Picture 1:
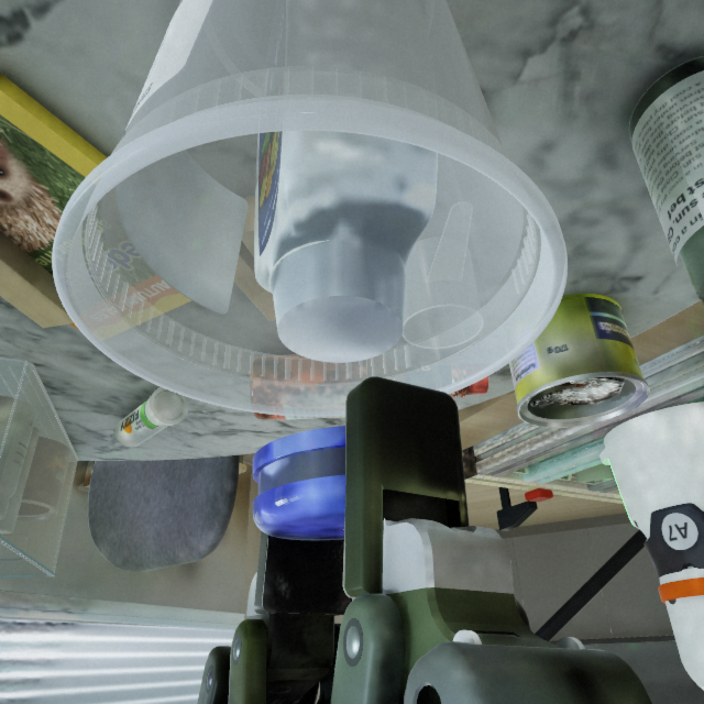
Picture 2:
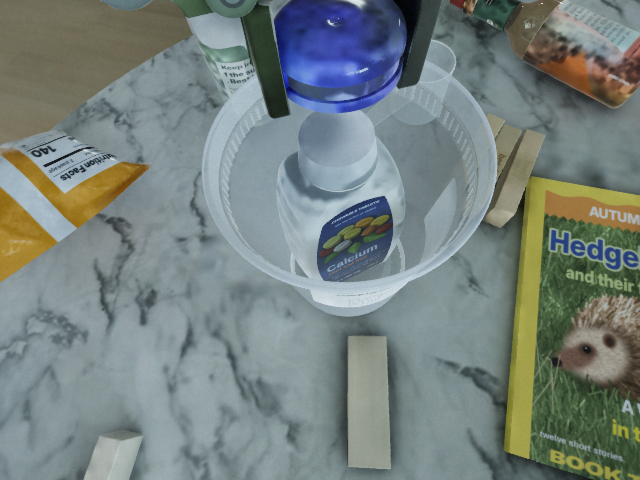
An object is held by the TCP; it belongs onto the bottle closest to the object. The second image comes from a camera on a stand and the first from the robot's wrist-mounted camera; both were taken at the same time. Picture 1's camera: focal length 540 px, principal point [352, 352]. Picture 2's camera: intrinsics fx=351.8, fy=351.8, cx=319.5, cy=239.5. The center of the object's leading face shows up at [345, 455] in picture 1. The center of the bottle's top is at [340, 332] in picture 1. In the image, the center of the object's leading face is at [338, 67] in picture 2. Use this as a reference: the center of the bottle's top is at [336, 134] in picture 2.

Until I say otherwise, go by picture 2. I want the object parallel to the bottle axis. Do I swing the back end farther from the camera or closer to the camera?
closer
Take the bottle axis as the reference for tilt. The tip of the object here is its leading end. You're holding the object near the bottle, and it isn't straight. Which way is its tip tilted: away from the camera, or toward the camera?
toward
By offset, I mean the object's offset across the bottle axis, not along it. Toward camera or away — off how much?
2.1 mm away from the camera.
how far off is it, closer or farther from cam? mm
farther, 2.1 mm
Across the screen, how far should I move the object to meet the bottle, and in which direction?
1.8 mm to the left
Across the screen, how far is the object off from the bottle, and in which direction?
1.8 mm to the right
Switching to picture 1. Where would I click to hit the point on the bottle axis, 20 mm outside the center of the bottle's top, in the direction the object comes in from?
[342, 408]
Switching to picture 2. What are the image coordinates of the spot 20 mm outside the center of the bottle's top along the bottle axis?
[334, 96]
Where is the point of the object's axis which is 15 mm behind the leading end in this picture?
[336, 20]
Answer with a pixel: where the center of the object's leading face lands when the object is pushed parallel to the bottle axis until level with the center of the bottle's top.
[340, 130]
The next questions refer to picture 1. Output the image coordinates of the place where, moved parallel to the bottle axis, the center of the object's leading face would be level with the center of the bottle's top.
[342, 338]
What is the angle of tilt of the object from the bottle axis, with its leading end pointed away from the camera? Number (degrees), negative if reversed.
-3
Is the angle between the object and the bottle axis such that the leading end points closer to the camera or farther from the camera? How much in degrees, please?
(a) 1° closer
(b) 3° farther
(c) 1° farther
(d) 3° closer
d
